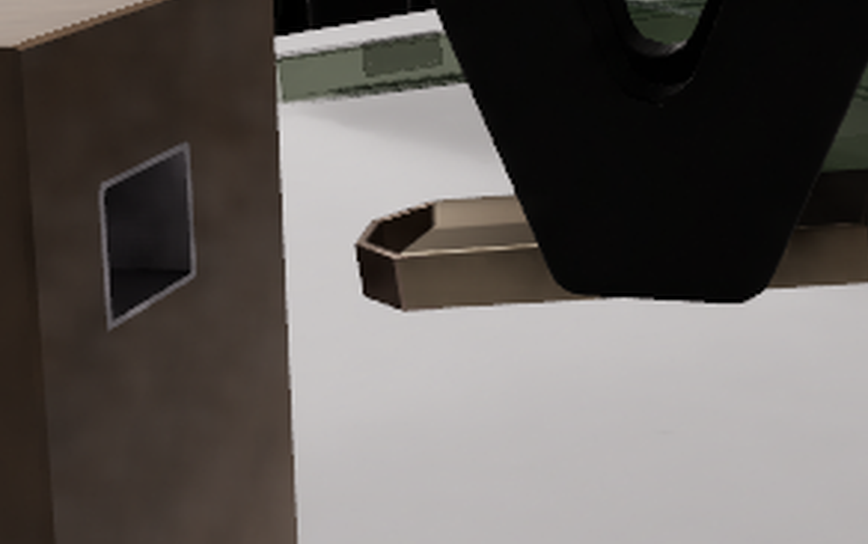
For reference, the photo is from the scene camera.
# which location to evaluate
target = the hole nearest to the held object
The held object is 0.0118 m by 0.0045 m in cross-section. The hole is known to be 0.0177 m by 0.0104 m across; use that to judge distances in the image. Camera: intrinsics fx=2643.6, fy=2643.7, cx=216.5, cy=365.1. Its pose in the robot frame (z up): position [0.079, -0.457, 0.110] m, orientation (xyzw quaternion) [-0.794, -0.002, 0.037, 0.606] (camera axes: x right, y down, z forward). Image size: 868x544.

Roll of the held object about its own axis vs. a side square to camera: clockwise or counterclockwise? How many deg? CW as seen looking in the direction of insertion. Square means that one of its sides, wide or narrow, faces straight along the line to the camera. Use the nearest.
counterclockwise, 21°
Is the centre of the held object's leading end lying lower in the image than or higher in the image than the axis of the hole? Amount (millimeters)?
lower, 1.6 mm
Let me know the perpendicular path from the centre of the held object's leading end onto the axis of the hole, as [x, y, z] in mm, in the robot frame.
[1.6, 5.1, 0.3]
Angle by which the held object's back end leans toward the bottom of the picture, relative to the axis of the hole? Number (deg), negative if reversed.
-5
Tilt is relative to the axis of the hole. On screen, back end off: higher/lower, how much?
Higher, 5°
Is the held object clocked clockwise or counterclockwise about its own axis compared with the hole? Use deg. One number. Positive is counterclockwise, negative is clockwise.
9
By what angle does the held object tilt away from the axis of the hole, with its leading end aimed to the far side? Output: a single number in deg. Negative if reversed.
1
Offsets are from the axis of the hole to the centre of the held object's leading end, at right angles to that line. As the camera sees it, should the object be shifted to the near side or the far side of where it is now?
the far side
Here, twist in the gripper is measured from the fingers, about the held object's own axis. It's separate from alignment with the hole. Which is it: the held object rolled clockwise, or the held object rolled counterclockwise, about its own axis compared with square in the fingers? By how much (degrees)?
counterclockwise, 8°
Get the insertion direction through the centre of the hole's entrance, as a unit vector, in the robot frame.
[-0.96, 0.29, 0.00]
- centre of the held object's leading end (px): (367, 258)
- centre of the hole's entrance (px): (149, 232)
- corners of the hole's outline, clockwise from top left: (103, 189), (185, 148), (192, 272), (111, 322)
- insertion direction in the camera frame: [-0.94, -0.04, 0.34]
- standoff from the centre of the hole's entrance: 19.6 mm
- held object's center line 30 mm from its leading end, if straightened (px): (771, 268)
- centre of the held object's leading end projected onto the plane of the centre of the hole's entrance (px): (124, 252)
